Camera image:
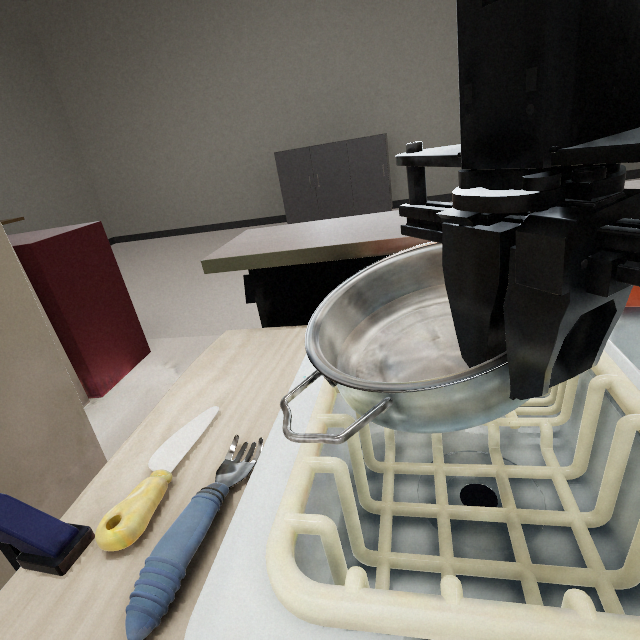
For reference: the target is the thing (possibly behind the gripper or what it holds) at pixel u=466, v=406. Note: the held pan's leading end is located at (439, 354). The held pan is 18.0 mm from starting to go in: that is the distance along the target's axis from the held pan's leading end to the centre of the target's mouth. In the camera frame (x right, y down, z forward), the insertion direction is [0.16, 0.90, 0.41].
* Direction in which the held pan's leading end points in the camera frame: [0.38, 0.79, 0.48]
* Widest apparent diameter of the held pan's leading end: 213 px
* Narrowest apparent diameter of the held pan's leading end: 134 px
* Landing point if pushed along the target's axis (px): (441, 389)
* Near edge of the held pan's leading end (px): (443, 435)
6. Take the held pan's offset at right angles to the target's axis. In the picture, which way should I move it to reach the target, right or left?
right
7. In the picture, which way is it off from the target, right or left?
left
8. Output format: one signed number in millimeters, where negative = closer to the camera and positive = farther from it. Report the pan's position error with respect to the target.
11.6
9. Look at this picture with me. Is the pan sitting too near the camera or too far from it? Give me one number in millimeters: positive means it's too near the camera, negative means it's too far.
-11.6 mm
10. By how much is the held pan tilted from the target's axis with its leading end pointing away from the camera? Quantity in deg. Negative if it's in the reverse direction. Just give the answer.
10
